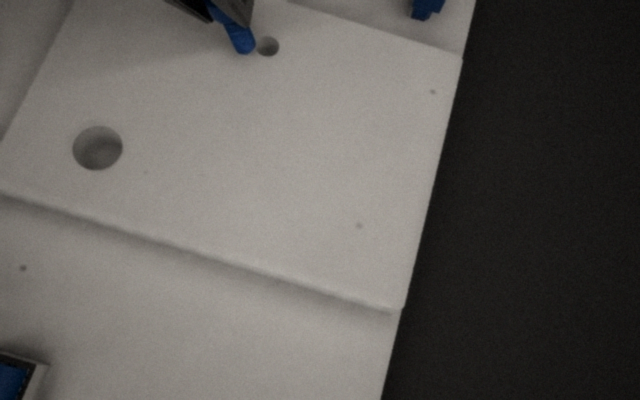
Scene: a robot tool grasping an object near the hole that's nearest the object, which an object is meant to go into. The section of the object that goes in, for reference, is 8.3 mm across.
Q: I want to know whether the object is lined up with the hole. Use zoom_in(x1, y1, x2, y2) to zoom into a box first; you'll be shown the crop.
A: zoom_in(180, 0, 290, 110)
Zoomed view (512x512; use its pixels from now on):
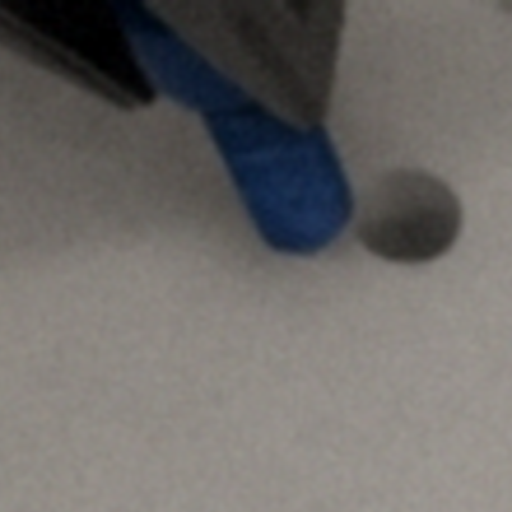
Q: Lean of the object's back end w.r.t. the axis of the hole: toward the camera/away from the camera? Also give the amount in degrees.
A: 5° away
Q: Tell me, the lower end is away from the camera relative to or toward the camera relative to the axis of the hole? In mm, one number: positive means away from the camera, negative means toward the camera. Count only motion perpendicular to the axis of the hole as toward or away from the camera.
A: -2.1
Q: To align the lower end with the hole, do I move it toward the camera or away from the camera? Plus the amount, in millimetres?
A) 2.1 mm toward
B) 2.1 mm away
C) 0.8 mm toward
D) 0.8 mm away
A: B
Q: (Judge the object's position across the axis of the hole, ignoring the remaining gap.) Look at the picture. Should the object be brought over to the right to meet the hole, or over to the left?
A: right
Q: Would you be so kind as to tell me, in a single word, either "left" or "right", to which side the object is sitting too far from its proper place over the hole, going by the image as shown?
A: left
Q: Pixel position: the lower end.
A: (304, 211)
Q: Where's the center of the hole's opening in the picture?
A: (406, 214)
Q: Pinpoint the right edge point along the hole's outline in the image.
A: (461, 215)
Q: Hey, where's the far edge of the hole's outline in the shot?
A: (405, 167)
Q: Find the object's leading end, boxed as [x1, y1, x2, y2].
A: [255, 169, 353, 254]
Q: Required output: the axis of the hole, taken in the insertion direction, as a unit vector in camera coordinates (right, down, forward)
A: [-0.10, 0.30, 0.95]
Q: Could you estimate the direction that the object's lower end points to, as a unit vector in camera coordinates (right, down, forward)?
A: [0.16, 0.36, 0.92]
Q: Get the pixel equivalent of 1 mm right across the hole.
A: 12.1
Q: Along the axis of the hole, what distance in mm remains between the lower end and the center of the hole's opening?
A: 3.5 mm
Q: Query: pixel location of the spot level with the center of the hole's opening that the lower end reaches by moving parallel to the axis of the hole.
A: (305, 235)
